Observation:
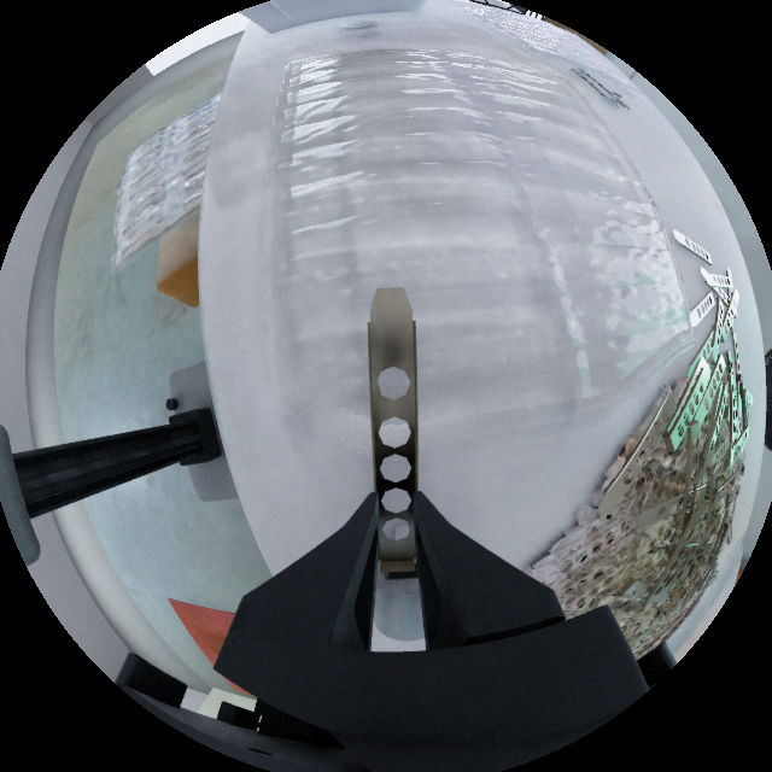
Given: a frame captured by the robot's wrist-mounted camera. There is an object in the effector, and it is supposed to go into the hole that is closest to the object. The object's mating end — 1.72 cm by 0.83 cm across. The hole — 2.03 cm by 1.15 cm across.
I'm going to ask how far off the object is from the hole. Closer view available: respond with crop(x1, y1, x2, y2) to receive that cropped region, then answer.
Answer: crop(320, 420, 500, 600)
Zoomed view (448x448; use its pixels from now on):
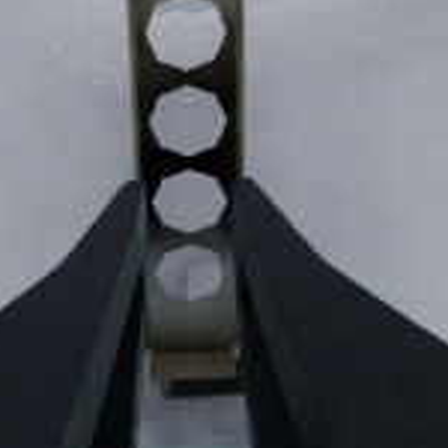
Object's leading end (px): [192, 364]
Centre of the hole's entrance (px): [218, 376]
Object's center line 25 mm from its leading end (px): [191, 261]
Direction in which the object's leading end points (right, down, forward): [0.03, 0.99, 0.13]
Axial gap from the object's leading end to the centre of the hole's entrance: 5.7 mm
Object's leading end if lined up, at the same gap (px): [218, 353]
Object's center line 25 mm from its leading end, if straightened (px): [189, 251]
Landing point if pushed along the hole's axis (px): [193, 386]

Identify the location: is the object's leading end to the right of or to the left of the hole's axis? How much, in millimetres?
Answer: 4.9 mm left

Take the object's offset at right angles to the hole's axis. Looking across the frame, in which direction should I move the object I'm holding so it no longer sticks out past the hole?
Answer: To the right.

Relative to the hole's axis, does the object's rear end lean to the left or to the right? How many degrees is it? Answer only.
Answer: 1° right

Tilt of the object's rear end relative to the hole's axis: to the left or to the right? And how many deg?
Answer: 1° right

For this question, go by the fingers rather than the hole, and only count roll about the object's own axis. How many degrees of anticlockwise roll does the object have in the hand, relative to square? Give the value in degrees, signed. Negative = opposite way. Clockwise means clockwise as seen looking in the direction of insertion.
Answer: 0

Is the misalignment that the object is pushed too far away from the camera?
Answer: No

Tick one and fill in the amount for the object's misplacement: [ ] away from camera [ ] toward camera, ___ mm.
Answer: Toward camera, 3.1 mm

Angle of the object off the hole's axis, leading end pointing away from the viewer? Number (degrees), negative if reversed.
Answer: 7
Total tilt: 7°
